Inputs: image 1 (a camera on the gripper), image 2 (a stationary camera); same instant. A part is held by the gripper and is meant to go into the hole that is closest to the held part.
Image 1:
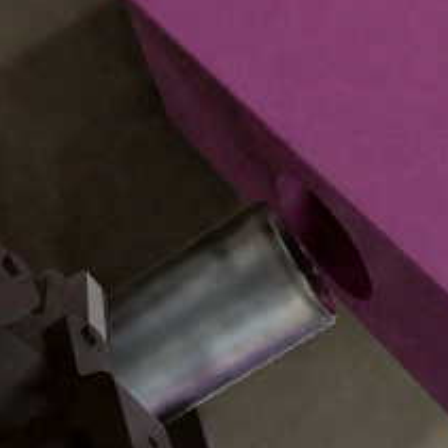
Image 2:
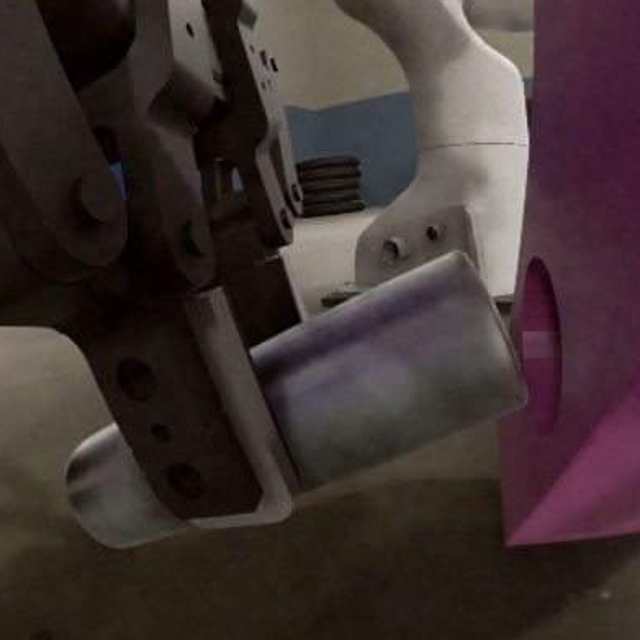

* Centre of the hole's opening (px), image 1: (322, 238)
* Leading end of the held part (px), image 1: (299, 257)
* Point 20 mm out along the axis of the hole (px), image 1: (248, 292)
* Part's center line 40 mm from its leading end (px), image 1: (145, 354)
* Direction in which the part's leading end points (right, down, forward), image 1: [0.83, -0.53, -0.20]
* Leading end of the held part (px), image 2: (496, 325)
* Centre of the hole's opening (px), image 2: (538, 348)
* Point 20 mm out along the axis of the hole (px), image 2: (428, 353)
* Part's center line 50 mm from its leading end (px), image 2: (260, 428)
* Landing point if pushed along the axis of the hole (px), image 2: (537, 323)
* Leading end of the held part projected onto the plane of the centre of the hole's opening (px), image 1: (328, 236)
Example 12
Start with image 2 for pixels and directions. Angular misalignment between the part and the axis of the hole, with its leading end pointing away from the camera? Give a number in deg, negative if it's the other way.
-2
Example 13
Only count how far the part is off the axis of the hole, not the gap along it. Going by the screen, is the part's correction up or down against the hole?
The correction is down on the screen.
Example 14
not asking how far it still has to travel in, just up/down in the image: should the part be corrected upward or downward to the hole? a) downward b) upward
a
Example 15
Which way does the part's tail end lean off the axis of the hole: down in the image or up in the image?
Down
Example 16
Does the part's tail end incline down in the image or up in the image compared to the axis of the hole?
Down
